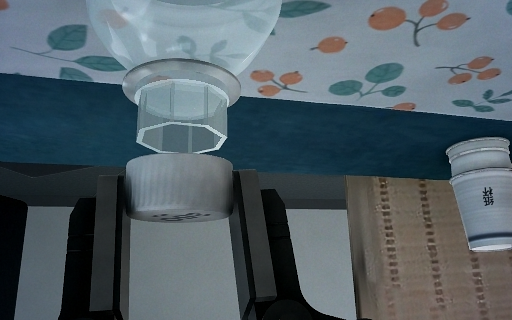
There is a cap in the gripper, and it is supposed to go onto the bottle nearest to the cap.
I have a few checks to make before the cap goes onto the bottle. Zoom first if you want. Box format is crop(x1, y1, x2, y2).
crop(100, 110, 250, 260)
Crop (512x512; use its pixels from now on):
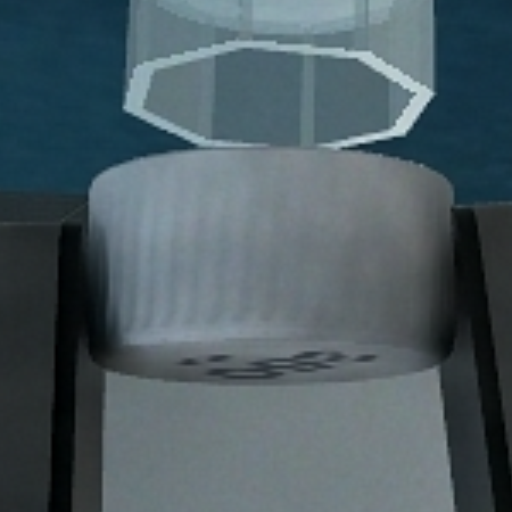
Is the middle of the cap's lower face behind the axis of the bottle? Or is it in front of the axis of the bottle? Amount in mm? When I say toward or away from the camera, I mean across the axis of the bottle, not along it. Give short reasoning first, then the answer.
Leading end at (274, 190), bottle at (278, 101)
Gap along the axis ≈ 4.0 mm
Pushed straight on, it lands at (275, 145)
Its miss has a component of 44.0 px away from the viewer
Scale that way ≈ 4.35 px/mm
Offset = 44.0 / 4.35 = 10.1 mm
Answer: behind, 10.1 mm
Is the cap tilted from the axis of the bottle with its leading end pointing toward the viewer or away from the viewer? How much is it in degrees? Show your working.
If it were straight, the cap would be seen about 72° from end-on
It's seen about 76° from end-on
Its tail end leans 76 - 72 = 4° away from the viewer, so its leading end points toward the viewer
Answer: toward, 4°
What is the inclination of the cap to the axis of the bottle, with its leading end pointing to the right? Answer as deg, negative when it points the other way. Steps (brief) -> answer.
Leading end at (274, 190)
10 mm back along its center line: (273, 309)
If it were straight, that would be at (271, 307)
The difference has a component of 1.6 px to the right
At about 12.45 px/mm, that's 1.6 / 12.45 = 0.1 mm
Its tail end leans asin(0.1 / 10) = 1° that way, so its leading end points to the left
Answer: -1
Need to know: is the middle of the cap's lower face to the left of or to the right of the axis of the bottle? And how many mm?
left, 0.1 mm
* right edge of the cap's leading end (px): (452, 192)
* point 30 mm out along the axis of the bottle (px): (269, 487)
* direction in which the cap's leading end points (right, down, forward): [-0.03, -0.97, 0.24]
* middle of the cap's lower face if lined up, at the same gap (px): (277, 149)
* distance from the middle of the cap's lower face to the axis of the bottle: 10.1 mm
